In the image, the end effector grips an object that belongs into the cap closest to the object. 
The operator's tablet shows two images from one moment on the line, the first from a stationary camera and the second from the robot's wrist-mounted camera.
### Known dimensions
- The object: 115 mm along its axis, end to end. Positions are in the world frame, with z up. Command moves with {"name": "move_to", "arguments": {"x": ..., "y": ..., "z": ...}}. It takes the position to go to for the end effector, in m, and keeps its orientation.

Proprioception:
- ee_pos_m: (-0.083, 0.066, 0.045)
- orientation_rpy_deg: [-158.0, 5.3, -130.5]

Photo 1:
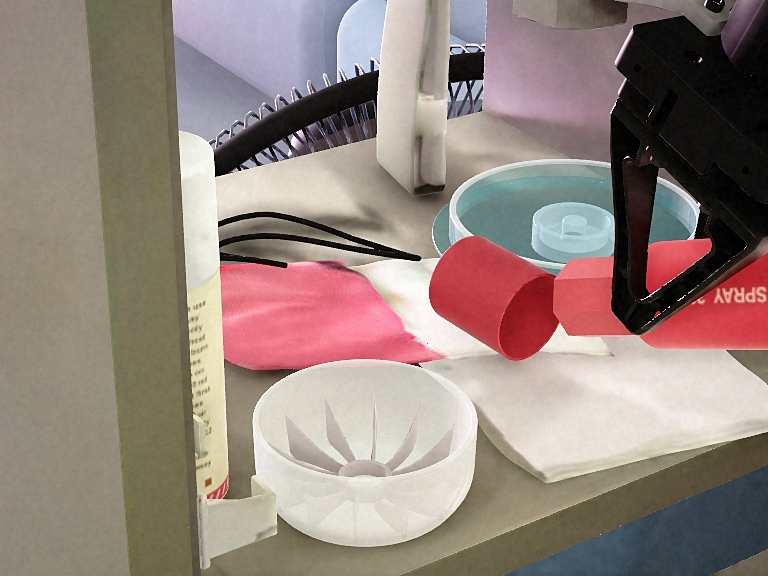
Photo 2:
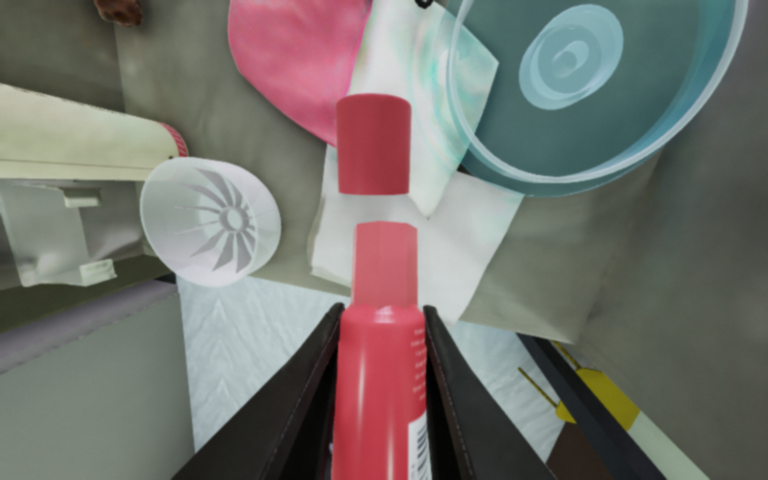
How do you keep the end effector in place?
{"name": "move_to", "arguments": {"x": -0.083, "y": 0.066, "z": 0.045}}
